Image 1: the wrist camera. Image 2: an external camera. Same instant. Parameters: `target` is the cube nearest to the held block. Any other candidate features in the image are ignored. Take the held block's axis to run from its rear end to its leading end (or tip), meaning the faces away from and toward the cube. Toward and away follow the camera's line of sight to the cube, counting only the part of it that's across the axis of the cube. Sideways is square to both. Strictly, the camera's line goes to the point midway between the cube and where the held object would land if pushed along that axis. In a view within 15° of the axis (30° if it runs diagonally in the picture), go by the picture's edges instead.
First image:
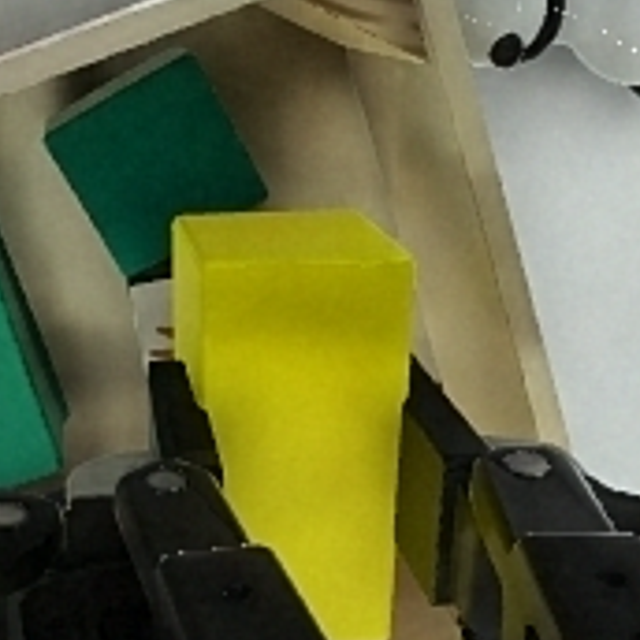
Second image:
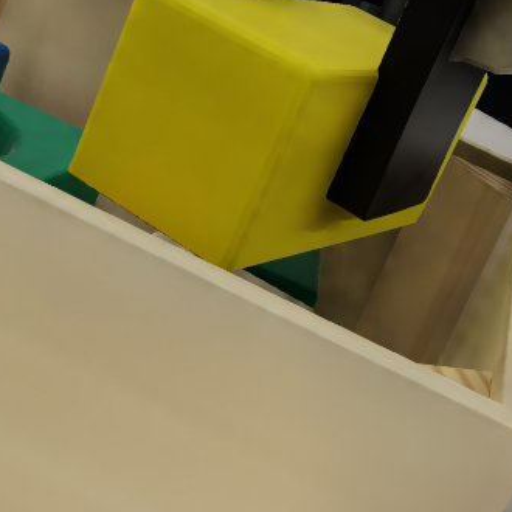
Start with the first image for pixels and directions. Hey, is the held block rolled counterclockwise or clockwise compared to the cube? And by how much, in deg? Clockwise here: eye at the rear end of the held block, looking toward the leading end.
9 degrees clockwise
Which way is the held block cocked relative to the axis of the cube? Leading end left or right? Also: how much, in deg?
1 degree right
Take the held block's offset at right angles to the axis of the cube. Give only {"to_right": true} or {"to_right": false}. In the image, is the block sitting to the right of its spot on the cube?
{"to_right": true}
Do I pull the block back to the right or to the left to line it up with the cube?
left
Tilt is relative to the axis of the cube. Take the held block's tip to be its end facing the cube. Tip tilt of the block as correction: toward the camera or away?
As correction, the tip should be tilted 2° away from the camera.
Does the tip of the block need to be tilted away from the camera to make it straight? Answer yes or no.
yes
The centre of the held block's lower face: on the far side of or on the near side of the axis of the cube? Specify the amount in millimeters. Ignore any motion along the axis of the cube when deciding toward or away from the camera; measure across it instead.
2.7 mm to the far side
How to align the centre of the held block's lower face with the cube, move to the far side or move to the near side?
near side
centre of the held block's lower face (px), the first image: (262, 390)
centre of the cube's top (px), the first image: (227, 350)
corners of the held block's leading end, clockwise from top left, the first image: (172, 214), (359, 208), (342, 546), (174, 553)
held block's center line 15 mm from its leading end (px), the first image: (278, 427)
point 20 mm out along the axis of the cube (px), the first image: (244, 388)
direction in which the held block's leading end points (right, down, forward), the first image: [-0.03, -0.33, 0.94]
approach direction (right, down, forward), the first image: [-0.04, -0.30, 0.95]
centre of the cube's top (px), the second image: (205, 285)
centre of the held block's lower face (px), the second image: (259, 200)
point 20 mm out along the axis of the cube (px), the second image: (254, 173)
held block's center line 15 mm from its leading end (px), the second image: (296, 111)
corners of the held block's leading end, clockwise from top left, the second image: (61, 170), (283, 145), (418, 224), (226, 277)
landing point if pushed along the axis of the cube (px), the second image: (217, 297)
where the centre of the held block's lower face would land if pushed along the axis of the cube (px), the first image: (246, 357)
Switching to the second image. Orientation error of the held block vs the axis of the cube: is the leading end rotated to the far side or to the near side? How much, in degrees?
2 degrees to the far side
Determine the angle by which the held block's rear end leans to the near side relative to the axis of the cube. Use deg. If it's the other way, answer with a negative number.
2
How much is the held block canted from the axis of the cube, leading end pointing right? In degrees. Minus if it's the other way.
1
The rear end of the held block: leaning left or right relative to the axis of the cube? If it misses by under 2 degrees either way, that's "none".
none
